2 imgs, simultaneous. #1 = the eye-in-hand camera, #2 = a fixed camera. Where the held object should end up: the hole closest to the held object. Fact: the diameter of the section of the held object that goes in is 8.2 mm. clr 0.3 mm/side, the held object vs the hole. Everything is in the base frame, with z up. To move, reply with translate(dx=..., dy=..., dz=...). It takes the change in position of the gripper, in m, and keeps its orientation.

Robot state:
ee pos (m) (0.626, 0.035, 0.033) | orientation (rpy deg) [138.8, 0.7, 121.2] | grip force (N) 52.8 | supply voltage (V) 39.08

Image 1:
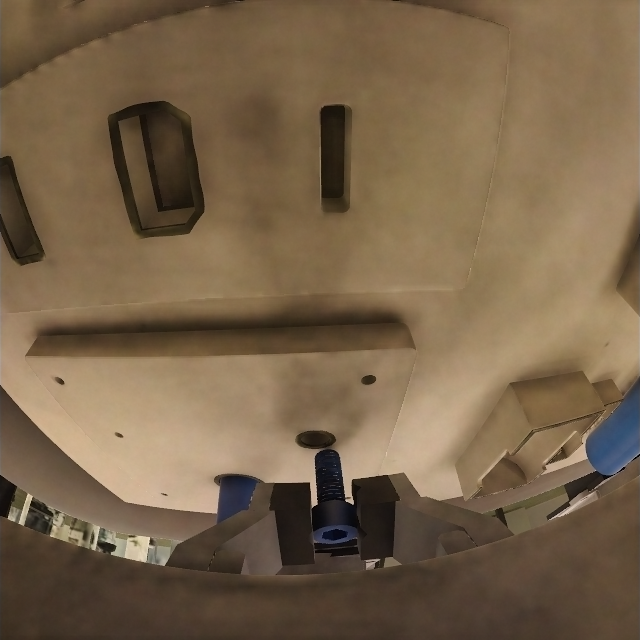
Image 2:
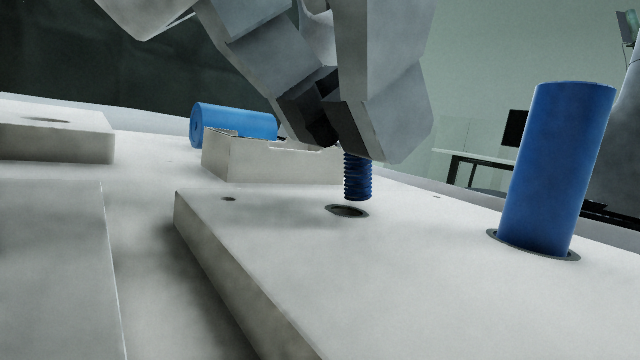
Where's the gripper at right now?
(0.626, 0.035, 0.033)
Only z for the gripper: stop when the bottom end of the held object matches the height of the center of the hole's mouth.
translate(dx=0.000, dy=0.000, dz=-0.003)
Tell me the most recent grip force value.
52.8 N
